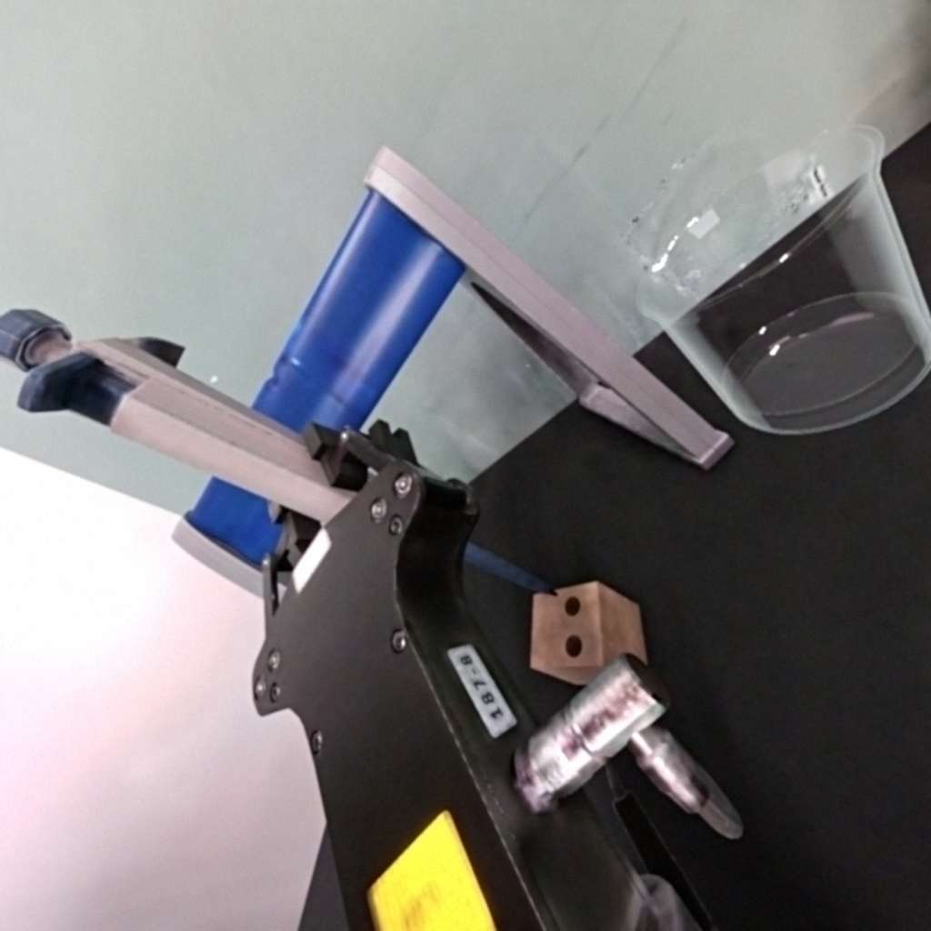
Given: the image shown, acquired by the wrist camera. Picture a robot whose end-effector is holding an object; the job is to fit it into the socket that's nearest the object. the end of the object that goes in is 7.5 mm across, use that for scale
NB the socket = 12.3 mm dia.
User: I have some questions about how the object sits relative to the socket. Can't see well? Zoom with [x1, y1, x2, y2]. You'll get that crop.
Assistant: [520, 540, 620, 640]
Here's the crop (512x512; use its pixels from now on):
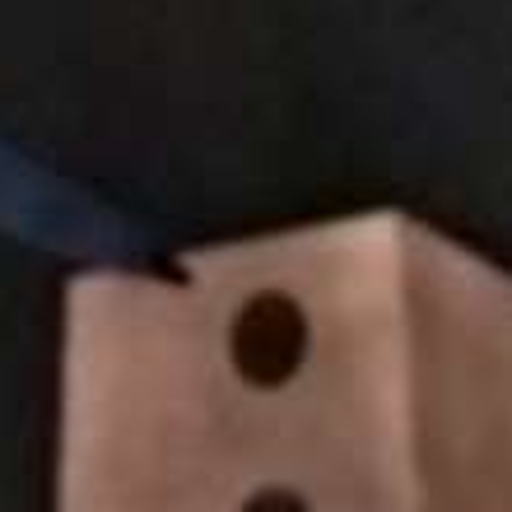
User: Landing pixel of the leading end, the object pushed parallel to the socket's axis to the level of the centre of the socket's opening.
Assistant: (297, 337)
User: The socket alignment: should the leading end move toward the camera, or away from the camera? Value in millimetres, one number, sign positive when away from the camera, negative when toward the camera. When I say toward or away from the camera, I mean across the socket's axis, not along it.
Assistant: 4.0
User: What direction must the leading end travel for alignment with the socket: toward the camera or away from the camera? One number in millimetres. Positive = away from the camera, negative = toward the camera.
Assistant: 4.0
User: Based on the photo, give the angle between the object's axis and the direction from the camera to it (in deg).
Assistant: 43°
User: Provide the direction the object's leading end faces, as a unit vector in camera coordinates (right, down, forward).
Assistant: [0.78, 0.48, 0.40]
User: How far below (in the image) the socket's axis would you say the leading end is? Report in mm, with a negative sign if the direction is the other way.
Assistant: -1.8
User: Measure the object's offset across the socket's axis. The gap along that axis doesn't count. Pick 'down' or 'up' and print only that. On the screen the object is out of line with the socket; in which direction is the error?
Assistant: up
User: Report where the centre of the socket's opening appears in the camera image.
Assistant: (268, 338)
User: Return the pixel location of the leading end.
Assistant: (185, 278)
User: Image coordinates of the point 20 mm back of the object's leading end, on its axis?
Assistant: (66, 221)
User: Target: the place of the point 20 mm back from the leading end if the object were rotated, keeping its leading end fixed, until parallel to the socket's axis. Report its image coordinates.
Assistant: (66, 217)
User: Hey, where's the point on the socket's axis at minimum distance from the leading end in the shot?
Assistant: (156, 281)
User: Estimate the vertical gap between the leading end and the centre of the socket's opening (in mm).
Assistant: 20.5 mm
